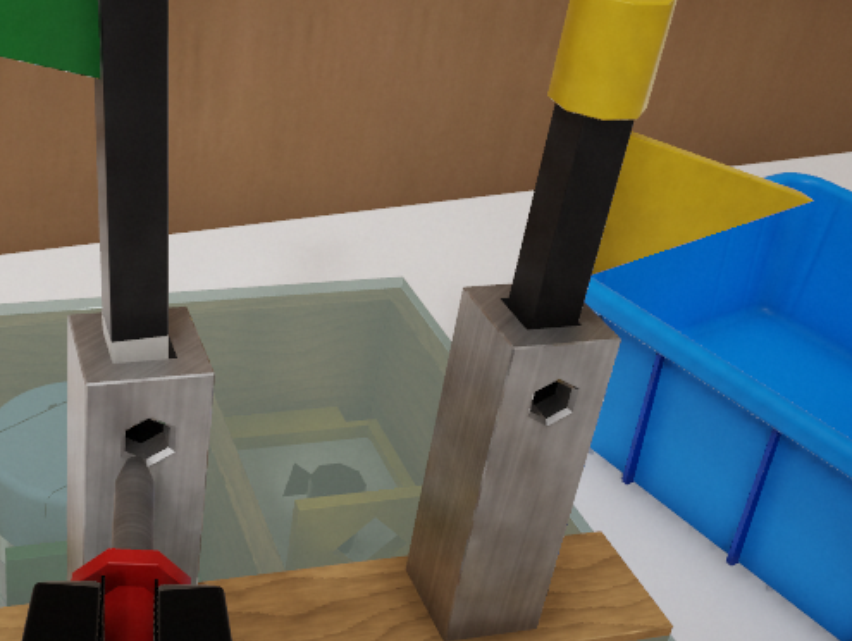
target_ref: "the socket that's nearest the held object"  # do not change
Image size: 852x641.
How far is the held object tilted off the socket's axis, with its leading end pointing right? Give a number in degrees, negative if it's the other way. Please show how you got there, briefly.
Leading end at x=135, y=463
30 mm back along its center line: x=129, y=608
If it were straight, that would be at x=175, y=605
The difference has a component of 45.0 px left
At about 7.51 px/mm, that's 45.0 / 7.51 = 6.0 mm
Its tail end leans asin(6.0 / 30) = 12° that way, so its leading end points right
Answer: 12

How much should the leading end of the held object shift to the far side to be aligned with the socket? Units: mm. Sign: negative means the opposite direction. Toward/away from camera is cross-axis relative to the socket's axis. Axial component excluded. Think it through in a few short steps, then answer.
Leading end at x=135, y=463, socket at x=148, y=441
Gap along the axis ≈ 0.9 mm
Pushed straight in, it lands at x=134, y=460
Its miss has a component of 13.3 px to the far side
Scale that way ≈ 4.92 px/mm
Offset = 13.3 / 4.92 = 2.7 mm
Answer: -2.7

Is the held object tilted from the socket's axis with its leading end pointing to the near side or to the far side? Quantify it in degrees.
3° to the far side
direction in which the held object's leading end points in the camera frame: [-0.03, -0.51, 0.86]
